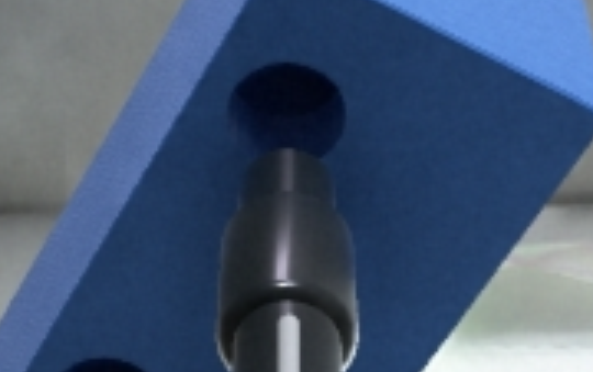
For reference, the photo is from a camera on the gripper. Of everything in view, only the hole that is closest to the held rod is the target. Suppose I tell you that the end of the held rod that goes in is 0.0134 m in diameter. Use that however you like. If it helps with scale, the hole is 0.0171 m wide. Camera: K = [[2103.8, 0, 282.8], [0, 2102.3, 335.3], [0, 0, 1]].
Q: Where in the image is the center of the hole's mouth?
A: [286, 116]
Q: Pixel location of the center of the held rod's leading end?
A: [287, 186]
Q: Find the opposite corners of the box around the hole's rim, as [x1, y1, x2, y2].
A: [226, 63, 345, 167]
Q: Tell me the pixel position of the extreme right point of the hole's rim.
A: [346, 116]
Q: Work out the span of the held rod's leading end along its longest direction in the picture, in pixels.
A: 96
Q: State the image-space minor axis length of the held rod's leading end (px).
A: 83
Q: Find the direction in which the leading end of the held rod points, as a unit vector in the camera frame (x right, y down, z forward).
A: [0.00, -0.56, 0.83]
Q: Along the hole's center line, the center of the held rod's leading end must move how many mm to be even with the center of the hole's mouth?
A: 9 mm
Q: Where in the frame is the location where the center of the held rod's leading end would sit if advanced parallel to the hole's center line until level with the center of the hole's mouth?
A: [287, 154]
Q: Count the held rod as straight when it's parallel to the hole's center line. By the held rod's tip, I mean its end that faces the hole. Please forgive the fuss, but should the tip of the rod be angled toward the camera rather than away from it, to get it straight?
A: Yes
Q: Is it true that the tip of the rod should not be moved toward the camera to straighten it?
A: No
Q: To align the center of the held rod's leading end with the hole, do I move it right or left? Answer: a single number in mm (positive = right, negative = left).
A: 0
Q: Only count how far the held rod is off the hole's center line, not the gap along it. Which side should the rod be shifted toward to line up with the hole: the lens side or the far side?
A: the lens side
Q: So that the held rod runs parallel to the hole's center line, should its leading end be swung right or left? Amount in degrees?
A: 0°
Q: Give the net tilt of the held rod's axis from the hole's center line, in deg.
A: 2
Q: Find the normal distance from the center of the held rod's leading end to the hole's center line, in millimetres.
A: 6
